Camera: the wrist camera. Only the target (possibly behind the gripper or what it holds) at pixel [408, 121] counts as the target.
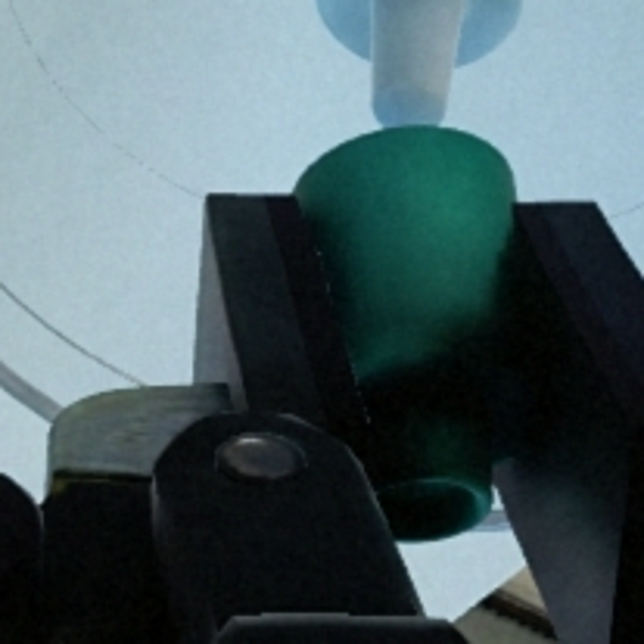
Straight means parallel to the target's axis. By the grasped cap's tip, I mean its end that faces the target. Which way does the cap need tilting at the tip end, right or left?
Right
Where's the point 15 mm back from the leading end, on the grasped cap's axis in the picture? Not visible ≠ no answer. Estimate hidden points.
[410, 356]
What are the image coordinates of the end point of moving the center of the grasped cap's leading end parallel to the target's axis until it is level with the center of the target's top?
[404, 107]
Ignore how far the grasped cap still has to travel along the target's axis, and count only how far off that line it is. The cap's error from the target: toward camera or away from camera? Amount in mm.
Toward camera, 2 mm.
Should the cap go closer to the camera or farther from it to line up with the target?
Farther
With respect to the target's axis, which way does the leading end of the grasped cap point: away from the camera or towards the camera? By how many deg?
10° towards
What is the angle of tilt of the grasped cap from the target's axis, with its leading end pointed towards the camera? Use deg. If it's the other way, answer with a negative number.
10
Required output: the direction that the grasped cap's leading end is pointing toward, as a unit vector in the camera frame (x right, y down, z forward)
[0.04, -0.77, 0.63]
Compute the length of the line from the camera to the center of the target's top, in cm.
18.3 cm
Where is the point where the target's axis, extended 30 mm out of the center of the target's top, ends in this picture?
[389, 409]
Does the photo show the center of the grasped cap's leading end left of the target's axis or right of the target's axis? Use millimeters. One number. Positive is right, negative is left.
0
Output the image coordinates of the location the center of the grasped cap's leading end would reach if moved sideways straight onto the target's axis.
[402, 202]
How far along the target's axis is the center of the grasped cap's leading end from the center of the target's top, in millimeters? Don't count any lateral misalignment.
9 mm
